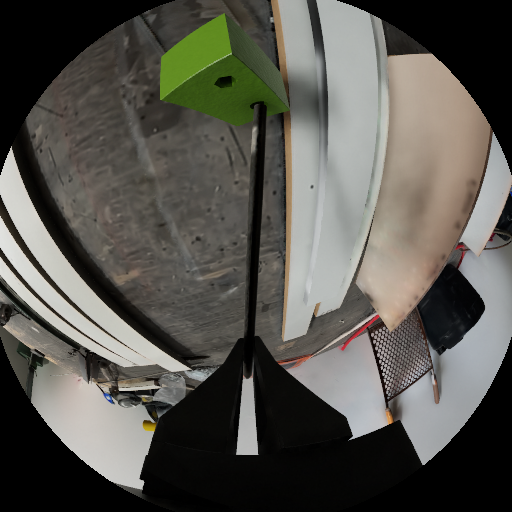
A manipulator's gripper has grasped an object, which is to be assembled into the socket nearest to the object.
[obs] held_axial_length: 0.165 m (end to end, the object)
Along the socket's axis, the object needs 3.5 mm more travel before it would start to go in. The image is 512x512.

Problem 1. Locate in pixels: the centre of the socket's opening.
[259, 105]
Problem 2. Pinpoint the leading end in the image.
[260, 107]
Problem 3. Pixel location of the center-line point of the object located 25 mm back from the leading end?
[258, 146]
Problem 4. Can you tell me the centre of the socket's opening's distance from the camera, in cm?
11.4 cm
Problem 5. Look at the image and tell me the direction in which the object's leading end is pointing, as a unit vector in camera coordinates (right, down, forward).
[0.05, -0.98, -0.19]
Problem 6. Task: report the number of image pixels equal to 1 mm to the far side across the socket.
0.8
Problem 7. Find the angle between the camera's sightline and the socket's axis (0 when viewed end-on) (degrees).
61
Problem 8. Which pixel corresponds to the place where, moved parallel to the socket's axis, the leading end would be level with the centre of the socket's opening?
[259, 102]
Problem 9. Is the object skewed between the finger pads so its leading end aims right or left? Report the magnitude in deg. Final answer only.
0 degrees
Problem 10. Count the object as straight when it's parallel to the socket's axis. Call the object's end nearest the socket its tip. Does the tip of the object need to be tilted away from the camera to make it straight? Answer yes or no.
no
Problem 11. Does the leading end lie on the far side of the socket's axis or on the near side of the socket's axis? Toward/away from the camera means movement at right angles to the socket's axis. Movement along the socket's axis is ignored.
Near side
